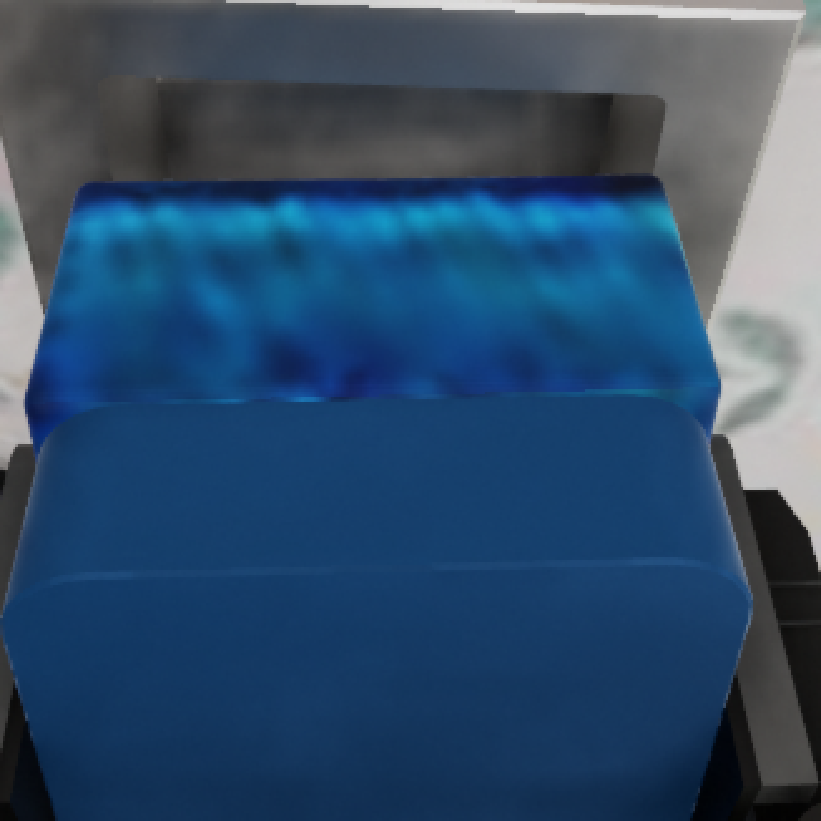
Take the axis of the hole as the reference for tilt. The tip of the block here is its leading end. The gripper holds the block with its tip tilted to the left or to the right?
The tip is tilted to the left.
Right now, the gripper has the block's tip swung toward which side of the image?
Left
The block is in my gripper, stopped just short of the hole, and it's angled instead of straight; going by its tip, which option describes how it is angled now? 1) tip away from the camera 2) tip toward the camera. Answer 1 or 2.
1
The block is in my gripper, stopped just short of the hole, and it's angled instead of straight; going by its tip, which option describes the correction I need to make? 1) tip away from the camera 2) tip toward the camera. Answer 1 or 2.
2
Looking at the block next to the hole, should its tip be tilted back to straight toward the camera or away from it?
Its tip should be tilted back toward the camera.
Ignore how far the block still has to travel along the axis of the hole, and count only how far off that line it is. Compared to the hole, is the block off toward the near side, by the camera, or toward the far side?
Toward the far side, 1 mm.
